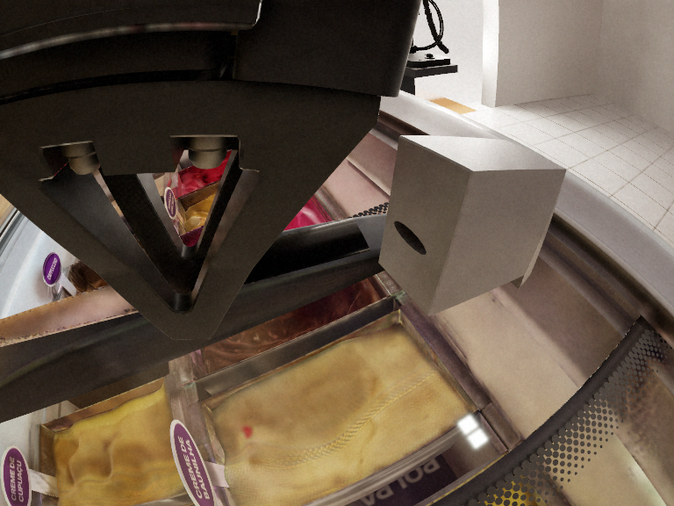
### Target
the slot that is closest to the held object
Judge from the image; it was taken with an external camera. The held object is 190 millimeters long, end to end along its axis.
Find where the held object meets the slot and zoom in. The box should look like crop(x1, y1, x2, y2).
crop(200, 40, 480, 320)
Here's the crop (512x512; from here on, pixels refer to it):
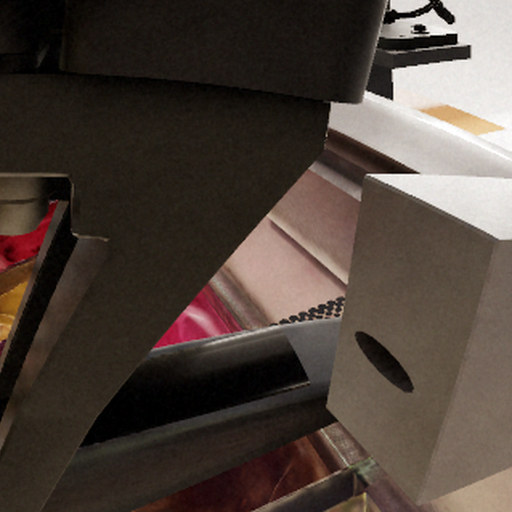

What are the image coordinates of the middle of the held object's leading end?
(292, 353)

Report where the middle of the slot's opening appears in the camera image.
(382, 360)

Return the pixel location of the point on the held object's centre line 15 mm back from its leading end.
(203, 377)

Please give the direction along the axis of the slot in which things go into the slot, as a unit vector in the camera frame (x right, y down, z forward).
[0.90, -0.19, 0.39]

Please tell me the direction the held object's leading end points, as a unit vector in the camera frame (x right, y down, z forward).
[0.96, -0.25, 0.14]

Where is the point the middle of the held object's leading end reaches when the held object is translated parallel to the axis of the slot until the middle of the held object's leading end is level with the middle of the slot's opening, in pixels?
(389, 335)

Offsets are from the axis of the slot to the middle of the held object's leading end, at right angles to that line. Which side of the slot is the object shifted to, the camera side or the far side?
The camera side, 3.5 mm.

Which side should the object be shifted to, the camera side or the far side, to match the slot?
The far side, 3.5 mm.

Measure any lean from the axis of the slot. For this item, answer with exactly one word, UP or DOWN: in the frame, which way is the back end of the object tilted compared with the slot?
DOWN

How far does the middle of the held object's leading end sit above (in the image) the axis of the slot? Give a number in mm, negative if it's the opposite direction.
4.2

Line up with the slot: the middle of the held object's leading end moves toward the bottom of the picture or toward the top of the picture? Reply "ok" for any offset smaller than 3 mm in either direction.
down

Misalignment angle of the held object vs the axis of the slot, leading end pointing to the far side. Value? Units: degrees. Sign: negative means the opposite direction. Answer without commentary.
-15.3

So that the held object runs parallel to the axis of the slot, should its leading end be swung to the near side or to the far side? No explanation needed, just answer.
far side
